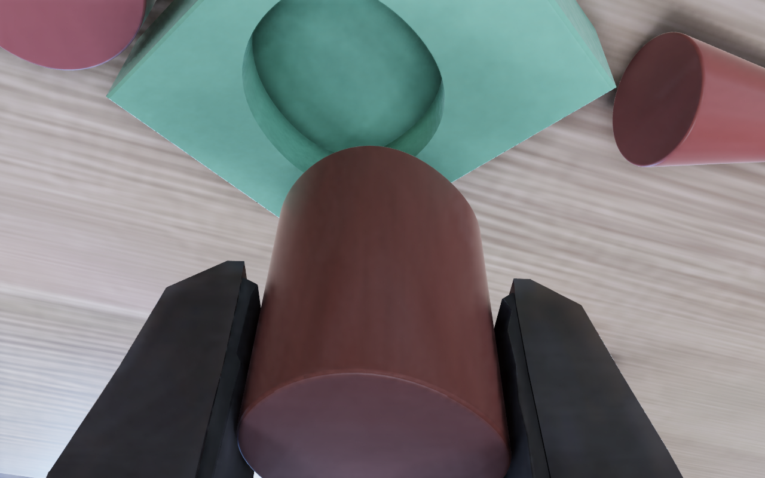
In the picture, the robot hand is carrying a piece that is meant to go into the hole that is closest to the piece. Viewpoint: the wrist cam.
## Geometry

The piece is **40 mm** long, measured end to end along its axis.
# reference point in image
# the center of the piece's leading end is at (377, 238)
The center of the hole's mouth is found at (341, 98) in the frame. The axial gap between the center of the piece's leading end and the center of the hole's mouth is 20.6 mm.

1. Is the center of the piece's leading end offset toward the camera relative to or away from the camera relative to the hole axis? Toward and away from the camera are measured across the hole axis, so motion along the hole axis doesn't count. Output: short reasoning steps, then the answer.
Leading end at (377, 238), hole at (341, 98)
Gap along the axis ≈ 20.6 mm
Pushed straight in, it lands at (381, 158)
Its miss has a component of 55.3 px away from the camera
Scale that way ≈ 4.26 px/mm
Offset = 55.3 / 4.26 = 13.0 mm
Answer: away
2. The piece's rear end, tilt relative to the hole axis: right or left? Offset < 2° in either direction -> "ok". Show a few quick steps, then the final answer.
Leading end at (377, 238)
30 mm back along its center line: (368, 393)
If it were straight, that would be at (369, 399)
The difference has a component of 1.8 px left
At about 7.2 px/mm, that's 1.8 / 7.2 = 0.2 mm
Its rear end leans asin(0.2 / 30) = 0° that way
Answer: ok
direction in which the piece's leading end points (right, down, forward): [0.04, -0.71, 0.70]
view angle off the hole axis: 36°
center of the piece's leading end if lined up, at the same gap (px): (330, 178)
